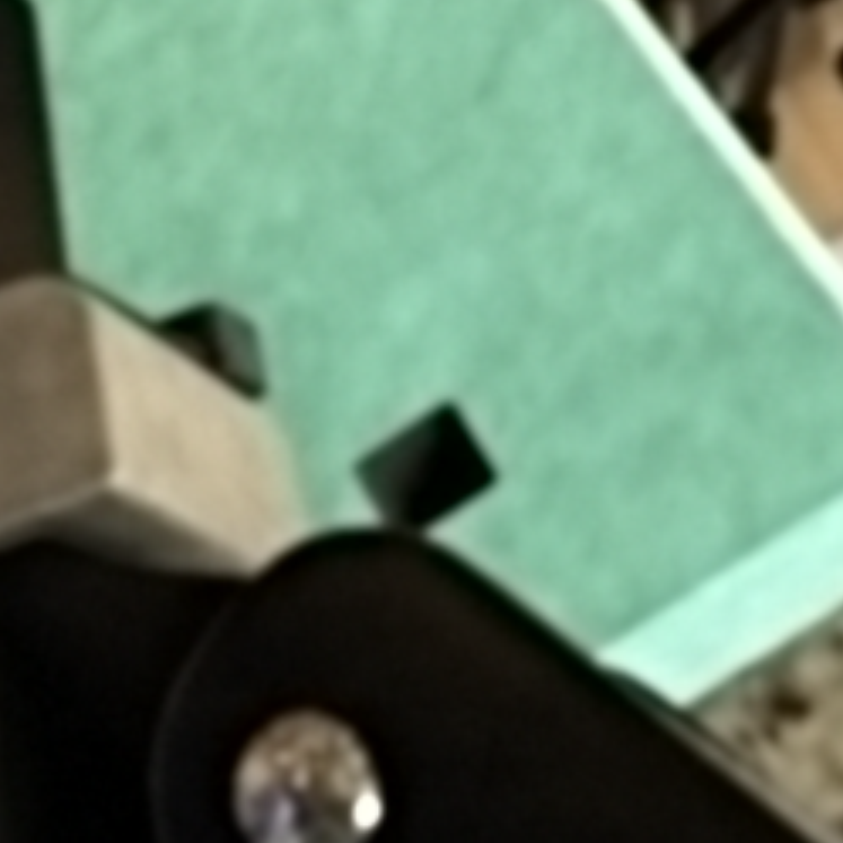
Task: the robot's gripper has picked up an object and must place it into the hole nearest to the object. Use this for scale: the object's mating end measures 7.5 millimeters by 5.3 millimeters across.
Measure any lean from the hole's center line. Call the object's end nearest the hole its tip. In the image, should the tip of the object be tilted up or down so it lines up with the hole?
up

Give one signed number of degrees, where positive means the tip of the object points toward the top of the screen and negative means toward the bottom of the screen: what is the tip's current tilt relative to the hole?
-3

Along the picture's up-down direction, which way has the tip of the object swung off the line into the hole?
Downward

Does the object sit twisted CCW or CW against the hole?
It sits twisted 16° CW.

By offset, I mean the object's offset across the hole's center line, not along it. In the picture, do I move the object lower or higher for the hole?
Move it lower in the picture.

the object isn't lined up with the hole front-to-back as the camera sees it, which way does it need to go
forward, toward the camera
